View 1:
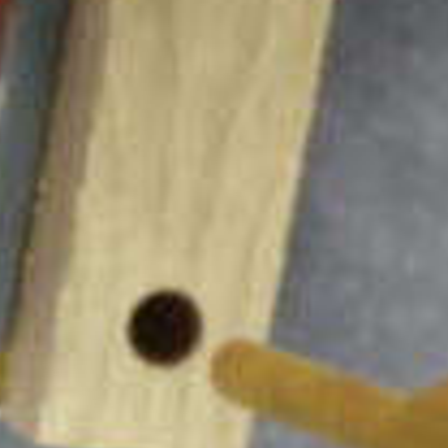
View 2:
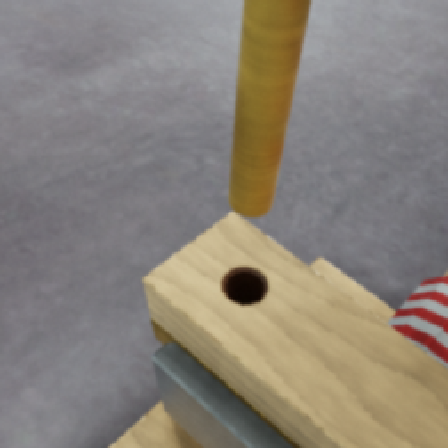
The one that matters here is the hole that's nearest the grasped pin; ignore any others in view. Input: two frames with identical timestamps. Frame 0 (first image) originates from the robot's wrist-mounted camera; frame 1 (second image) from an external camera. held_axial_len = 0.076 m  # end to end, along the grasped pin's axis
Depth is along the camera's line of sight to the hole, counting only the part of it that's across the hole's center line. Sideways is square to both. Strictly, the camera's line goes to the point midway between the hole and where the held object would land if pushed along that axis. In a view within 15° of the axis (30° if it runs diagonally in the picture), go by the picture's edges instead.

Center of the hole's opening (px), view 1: x=166, y=328
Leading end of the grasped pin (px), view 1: x=235, y=368
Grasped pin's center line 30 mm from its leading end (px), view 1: x=380, y=425
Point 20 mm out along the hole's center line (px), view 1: x=241, y=370
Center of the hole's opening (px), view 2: x=245, y=285
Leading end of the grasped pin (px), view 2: x=249, y=206
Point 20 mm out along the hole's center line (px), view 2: x=252, y=197
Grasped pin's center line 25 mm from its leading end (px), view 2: x=274, y=24
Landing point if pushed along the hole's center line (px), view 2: x=243, y=284
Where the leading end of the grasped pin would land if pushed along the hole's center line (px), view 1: x=167, y=331
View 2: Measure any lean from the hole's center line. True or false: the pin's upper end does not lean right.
false
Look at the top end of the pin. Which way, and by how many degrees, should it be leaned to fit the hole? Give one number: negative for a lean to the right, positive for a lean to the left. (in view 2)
+2°
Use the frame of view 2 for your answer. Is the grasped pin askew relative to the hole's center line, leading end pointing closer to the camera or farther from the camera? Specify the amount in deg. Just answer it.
Farther, 2°
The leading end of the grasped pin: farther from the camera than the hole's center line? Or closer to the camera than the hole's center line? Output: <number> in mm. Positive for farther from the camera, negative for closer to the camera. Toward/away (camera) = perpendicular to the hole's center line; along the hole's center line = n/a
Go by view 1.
0.2
